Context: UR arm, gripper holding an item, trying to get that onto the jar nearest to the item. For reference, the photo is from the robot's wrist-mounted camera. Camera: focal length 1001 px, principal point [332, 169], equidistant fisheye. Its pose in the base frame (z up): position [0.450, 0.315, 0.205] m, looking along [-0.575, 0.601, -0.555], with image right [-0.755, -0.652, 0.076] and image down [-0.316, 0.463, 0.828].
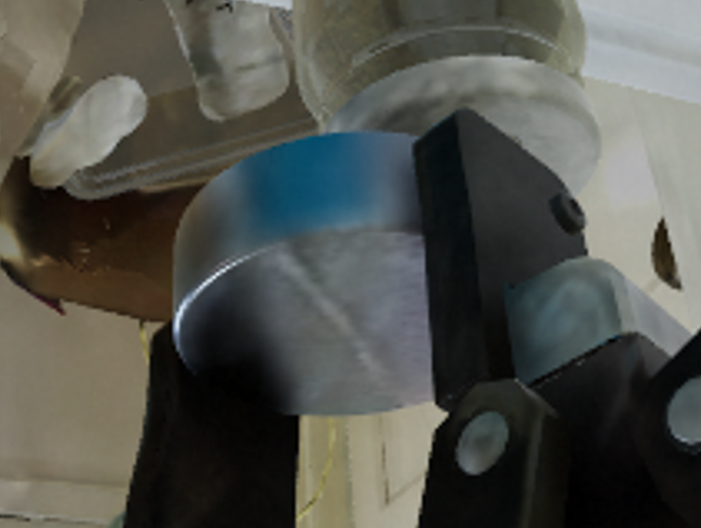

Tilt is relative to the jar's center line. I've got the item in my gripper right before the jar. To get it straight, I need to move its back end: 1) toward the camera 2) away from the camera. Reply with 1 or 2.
2
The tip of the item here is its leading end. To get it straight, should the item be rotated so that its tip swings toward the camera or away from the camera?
Toward the camera
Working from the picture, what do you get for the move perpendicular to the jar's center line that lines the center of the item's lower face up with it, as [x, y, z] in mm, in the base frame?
[-11.2, -11.9, 0.0]
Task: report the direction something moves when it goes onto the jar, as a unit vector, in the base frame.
[0.00, 0.00, -1.00]
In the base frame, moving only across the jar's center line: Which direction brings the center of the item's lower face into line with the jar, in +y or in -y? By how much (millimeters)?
-y, 11.9 mm
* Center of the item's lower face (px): [347, 245]
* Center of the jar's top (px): [463, 178]
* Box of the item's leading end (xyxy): [176, 127, 515, 334]
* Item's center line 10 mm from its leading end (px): [354, 309]
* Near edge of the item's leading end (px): [321, 130]
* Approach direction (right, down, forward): [-0.08, -0.83, 0.56]
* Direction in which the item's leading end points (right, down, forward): [-0.08, -0.76, 0.65]
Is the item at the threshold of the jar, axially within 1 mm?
No
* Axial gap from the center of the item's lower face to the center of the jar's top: 7.9 mm
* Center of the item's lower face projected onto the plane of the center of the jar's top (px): [342, 193]
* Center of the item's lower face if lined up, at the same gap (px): [472, 229]
